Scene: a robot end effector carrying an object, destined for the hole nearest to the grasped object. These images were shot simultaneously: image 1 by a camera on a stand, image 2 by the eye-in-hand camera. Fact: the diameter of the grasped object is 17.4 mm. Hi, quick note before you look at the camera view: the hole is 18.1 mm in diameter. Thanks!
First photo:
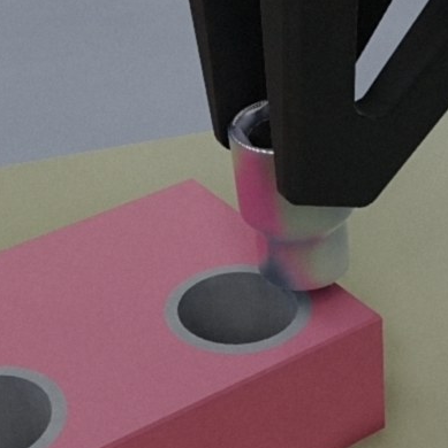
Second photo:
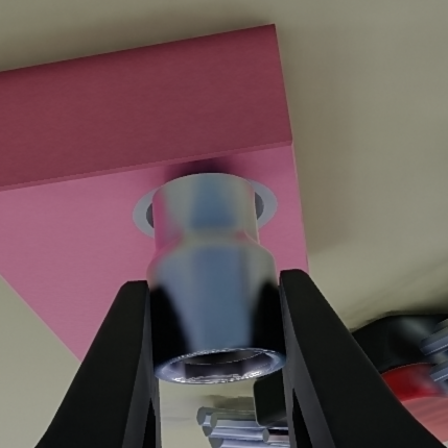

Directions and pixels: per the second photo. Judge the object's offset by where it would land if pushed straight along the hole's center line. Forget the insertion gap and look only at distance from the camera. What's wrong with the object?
Too close to the camera.

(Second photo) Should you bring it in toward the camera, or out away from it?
Out away from it

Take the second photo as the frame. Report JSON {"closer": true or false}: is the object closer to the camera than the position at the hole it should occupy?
{"closer": true}

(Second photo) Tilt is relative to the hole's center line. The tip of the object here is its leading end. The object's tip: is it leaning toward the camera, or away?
toward

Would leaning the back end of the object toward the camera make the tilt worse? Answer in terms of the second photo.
No

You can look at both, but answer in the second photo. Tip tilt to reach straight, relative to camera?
4° away from the camera.
